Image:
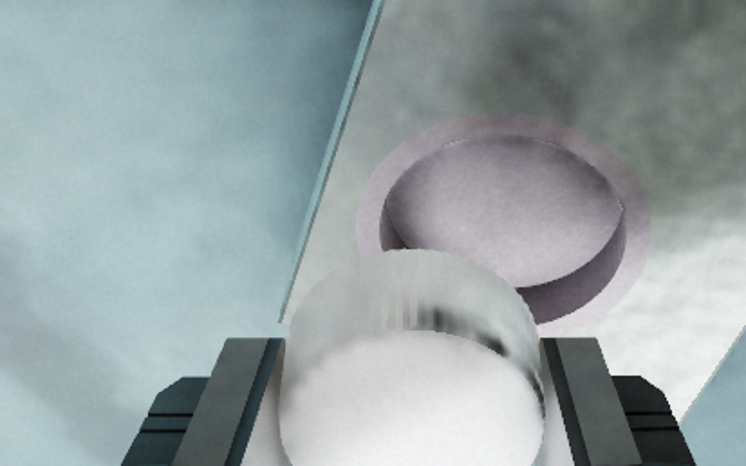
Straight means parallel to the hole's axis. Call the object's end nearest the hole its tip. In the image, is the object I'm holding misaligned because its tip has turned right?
No
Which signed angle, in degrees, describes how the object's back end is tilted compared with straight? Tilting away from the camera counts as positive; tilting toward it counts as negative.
-4°
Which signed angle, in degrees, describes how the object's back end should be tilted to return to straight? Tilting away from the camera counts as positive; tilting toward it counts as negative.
+4°
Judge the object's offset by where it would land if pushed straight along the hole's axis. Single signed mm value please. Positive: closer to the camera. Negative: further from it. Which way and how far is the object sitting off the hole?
6.0
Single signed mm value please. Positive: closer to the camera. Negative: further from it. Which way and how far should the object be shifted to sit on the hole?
-6.0
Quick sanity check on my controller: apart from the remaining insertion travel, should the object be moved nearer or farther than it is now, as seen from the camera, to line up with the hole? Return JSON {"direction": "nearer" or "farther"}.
{"direction": "farther"}
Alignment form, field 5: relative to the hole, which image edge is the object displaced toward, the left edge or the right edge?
Left edge
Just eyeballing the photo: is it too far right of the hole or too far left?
It's too far left.
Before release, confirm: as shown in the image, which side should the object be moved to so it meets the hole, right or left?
Right
